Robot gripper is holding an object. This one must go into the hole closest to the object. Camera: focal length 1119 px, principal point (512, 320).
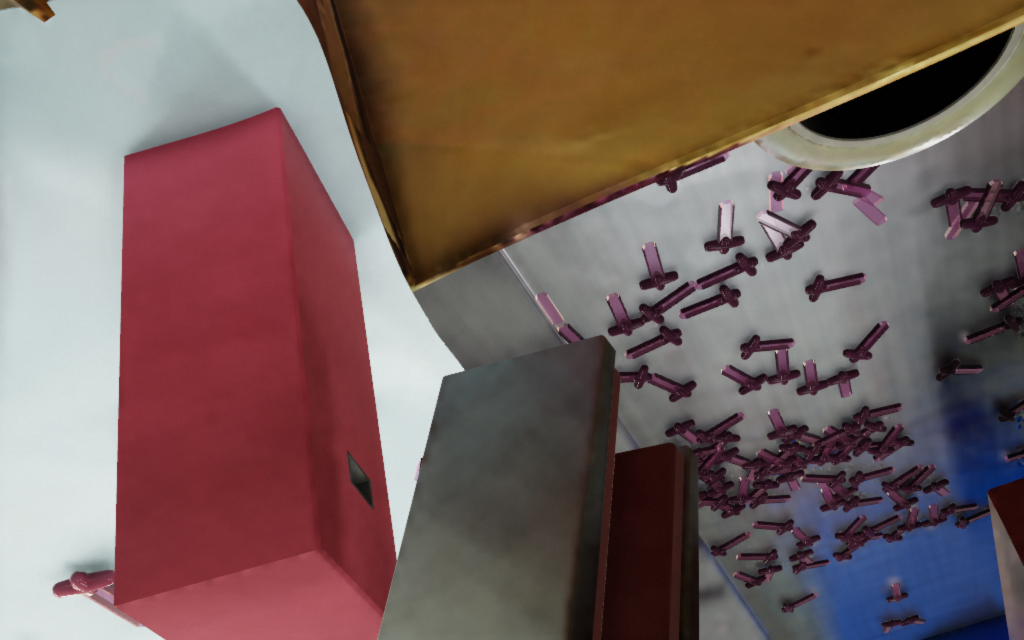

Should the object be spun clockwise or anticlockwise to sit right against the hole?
anticlockwise

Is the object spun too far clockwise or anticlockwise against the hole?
clockwise

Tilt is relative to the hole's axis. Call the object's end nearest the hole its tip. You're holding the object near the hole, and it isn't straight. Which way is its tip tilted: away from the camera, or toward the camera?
away

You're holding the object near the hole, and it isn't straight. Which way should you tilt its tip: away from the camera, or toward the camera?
toward

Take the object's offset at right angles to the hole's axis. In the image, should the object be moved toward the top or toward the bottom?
Top

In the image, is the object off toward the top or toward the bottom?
Bottom

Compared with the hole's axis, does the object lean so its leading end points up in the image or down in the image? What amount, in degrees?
up, 0.4°

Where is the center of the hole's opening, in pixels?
(360, 481)

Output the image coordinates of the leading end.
(420, 479)

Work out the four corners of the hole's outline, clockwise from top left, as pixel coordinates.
(349, 455), (368, 480), (372, 506), (352, 481)

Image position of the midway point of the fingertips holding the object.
(572, 424)

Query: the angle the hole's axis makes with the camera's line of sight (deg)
76.0°

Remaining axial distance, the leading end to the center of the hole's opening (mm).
8.7 mm

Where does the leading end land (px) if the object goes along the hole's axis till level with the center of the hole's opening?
(364, 495)

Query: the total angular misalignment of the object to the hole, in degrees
20.4°
